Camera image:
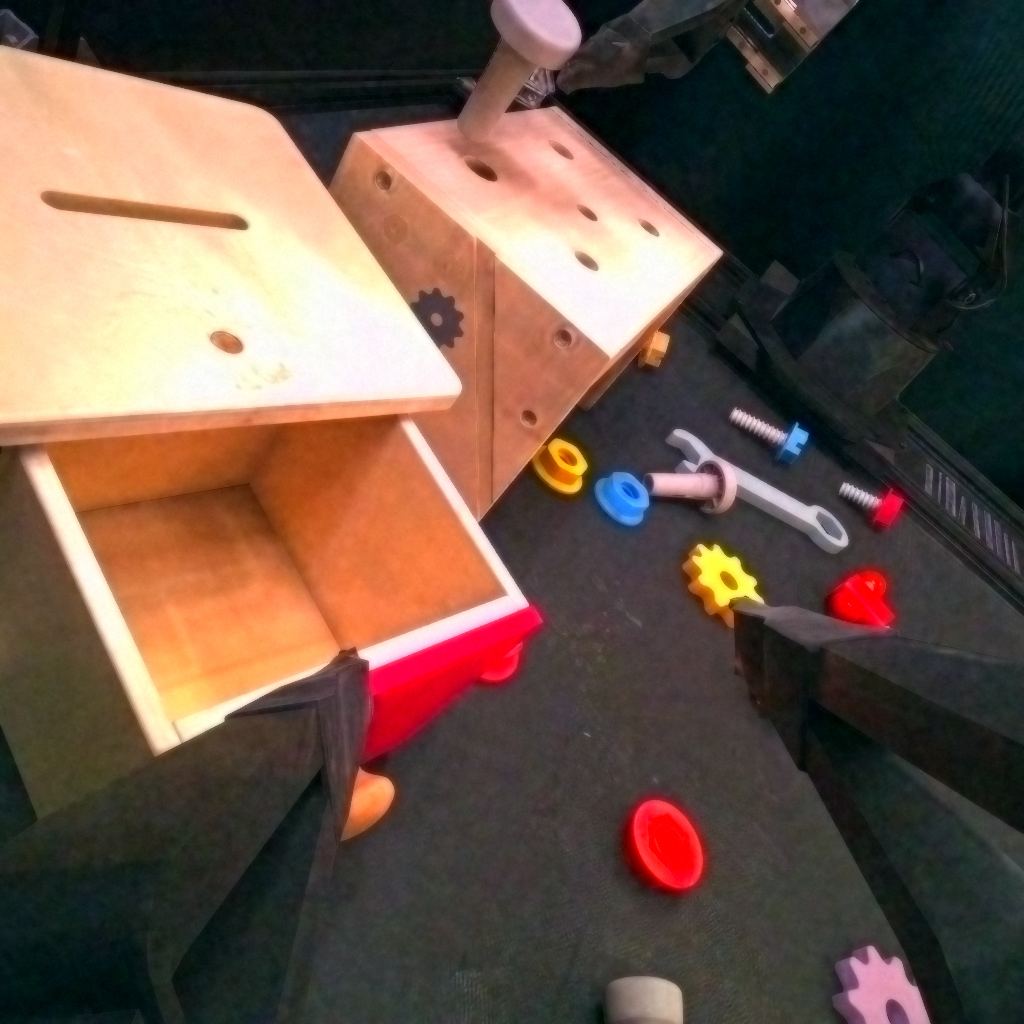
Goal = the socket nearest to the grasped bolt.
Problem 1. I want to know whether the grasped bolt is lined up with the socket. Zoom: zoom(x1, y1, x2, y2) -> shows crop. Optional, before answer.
zoom(340, 0, 560, 220)
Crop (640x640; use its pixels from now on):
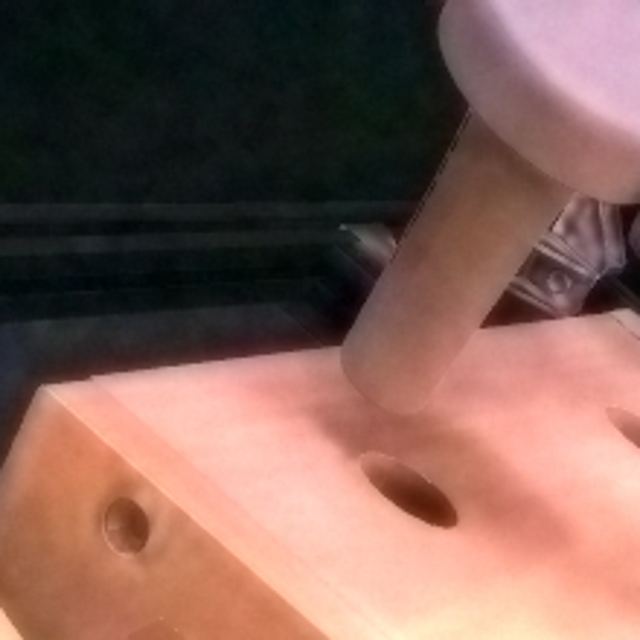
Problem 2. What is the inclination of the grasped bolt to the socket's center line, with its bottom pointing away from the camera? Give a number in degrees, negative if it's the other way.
14
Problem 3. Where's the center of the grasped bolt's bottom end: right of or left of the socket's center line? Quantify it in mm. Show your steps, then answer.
Bottom at [382, 377], socket at [409, 490]
Gap along the axis ≈ 11.0 mm
Pushed straight in, it lands at [344, 445]
Its miss has a component of 79.0 px left
Scale that way ≈ 7.2 px/mm
Offset = 79.0 / 7.2 = 11.0 mm
=> 11.0 mm left
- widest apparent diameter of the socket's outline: 117 px
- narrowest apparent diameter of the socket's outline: 40 px
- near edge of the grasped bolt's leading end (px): [367, 401]
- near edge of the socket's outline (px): [399, 508]
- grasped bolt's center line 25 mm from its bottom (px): [471, 233]
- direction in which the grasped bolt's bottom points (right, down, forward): [-0.51, 0.41, 0.76]
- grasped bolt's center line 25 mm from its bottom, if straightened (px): [474, 212]
